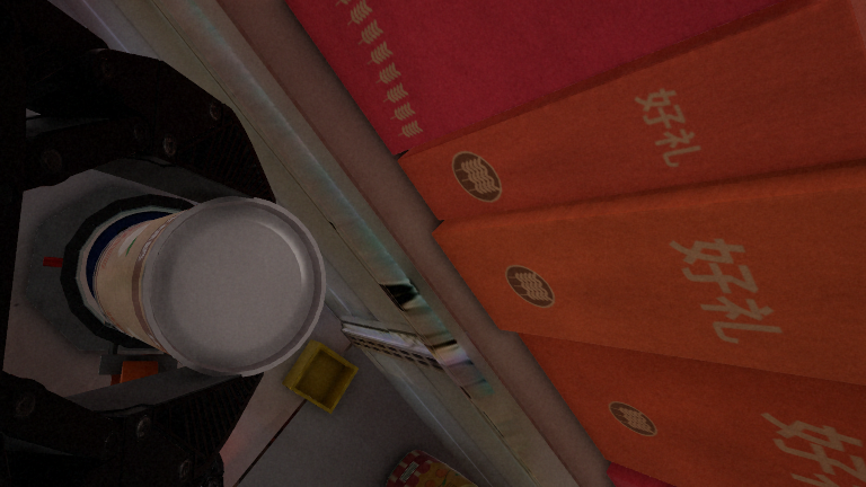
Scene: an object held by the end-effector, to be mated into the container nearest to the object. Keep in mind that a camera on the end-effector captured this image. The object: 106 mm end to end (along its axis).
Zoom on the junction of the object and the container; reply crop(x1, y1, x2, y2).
crop(10, 80, 340, 410)
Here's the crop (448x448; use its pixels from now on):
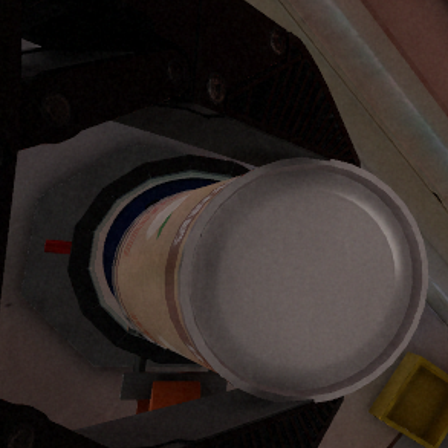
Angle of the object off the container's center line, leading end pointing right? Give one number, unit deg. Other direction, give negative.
-8
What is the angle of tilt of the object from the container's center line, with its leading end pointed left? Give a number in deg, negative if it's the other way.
+8
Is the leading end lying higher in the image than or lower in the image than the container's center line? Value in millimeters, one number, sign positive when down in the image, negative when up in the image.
+4.4
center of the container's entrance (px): [198, 259]
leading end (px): [211, 271]
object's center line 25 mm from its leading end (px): [230, 272]
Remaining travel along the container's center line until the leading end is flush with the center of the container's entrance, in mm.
Unclear from nearly end-on: roughly 0 to 17 mm. A side view would help.
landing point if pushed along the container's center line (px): [209, 270]
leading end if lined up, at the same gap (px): [199, 259]
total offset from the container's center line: 5.9 mm
